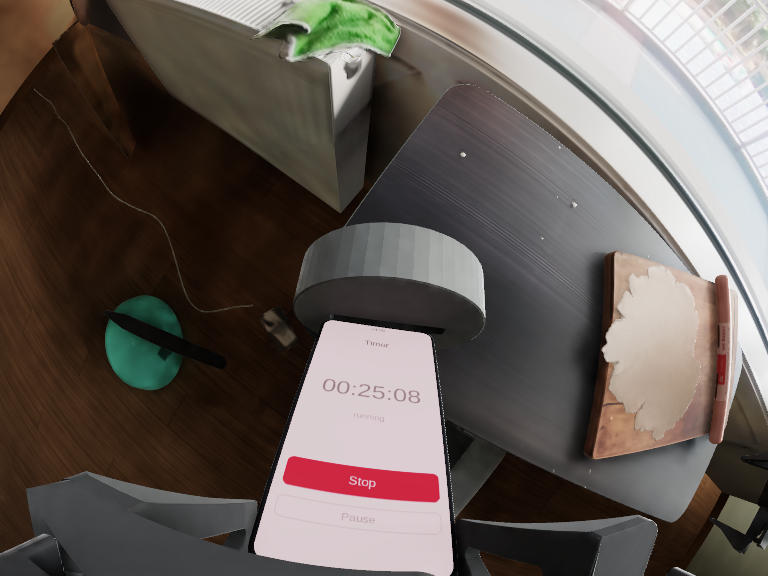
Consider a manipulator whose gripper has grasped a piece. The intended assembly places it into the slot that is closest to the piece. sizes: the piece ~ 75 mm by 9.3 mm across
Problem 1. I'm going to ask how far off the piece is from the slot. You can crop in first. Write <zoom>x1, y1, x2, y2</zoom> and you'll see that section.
<zoom>220, 256, 540, 576</zoom>
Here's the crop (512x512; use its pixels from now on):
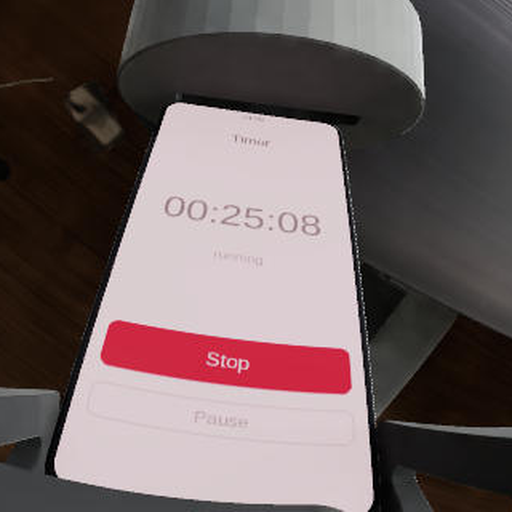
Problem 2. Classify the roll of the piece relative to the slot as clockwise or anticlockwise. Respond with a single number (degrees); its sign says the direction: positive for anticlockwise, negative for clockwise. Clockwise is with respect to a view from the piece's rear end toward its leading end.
+1.1
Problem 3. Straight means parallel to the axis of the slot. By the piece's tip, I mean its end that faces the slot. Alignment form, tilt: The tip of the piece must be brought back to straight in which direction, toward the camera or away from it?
The tip must be brought back 35.3° toward the camera.
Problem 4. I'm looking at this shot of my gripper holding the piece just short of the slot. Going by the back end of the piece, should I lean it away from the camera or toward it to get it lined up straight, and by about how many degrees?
Away from the camera, 35.3°
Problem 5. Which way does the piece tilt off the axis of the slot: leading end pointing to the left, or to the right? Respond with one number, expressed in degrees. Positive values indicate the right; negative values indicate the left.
-0.5
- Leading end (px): (252, 119)
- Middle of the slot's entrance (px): (269, 110)
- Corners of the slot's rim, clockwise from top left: (176, 92), (363, 116), (354, 126), (177, 103)
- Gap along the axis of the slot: 0.0038 m
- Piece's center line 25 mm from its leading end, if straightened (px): (246, 176)
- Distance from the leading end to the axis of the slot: 0.0069 m
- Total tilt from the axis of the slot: 35.3°
